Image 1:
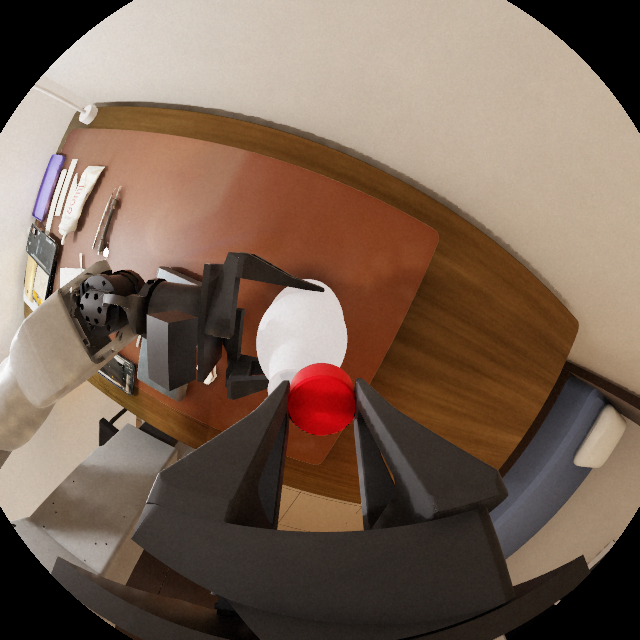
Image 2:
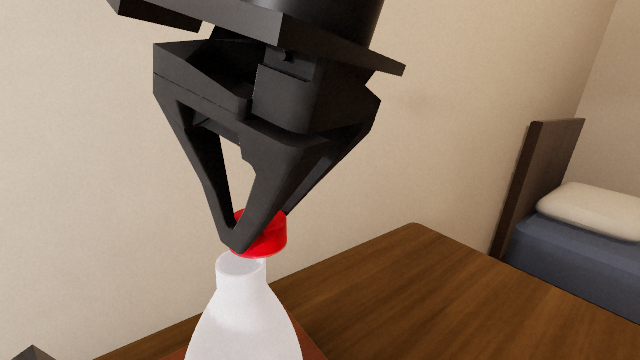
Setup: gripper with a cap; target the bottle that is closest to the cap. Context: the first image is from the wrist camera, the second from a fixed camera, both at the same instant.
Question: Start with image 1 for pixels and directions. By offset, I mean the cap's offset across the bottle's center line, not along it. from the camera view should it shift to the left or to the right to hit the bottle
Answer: to the left

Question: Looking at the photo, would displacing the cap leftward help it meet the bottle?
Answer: Yes

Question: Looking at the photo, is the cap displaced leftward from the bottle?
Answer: No

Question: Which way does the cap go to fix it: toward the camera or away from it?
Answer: Away from the camera, 2.3 mm.

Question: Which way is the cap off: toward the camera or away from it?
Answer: Toward the camera, 2.3 mm.

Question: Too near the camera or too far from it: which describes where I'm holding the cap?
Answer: Too near the camera.
